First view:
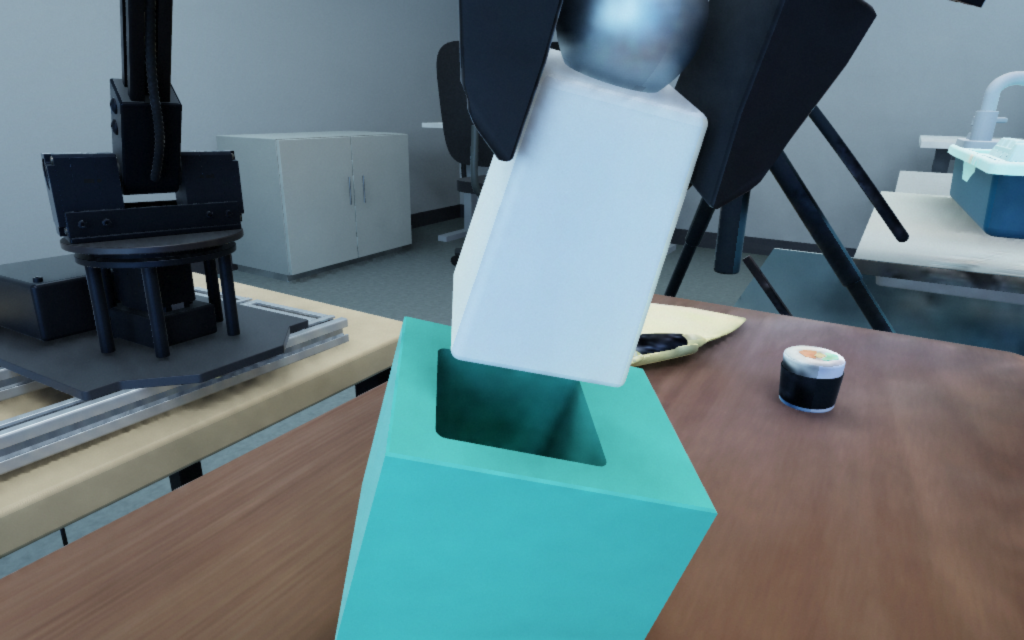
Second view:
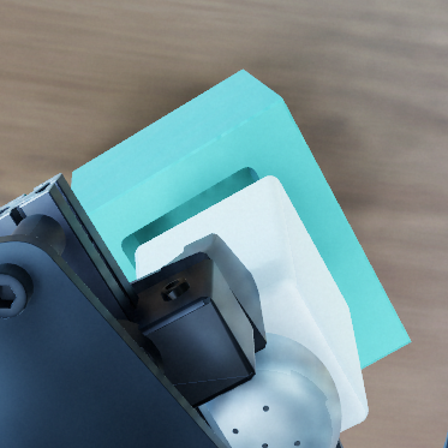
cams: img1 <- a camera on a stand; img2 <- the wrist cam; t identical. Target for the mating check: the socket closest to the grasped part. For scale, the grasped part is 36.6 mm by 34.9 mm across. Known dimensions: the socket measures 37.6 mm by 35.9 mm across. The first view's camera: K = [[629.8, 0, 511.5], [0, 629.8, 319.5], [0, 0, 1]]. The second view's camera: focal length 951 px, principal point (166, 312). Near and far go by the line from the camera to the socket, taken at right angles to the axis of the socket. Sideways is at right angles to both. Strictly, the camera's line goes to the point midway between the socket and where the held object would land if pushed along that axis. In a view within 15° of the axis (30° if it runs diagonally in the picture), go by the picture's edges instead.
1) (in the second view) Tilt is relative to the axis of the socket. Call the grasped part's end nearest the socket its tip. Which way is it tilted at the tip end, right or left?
right

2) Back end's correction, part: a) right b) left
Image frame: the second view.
a

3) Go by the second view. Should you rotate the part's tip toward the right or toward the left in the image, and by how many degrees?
Toward the left, 6.0°

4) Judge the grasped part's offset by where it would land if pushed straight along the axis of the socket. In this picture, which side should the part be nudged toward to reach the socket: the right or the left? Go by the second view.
It should be nudged toward the left.

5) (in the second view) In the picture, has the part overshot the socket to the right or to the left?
It has overshot to the right.

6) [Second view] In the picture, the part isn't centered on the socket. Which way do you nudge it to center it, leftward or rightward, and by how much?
Leftward, 3.0 mm

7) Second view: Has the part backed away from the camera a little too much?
No

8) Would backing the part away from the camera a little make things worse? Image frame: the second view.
No

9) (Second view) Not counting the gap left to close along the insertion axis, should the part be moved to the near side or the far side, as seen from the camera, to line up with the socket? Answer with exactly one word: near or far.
far
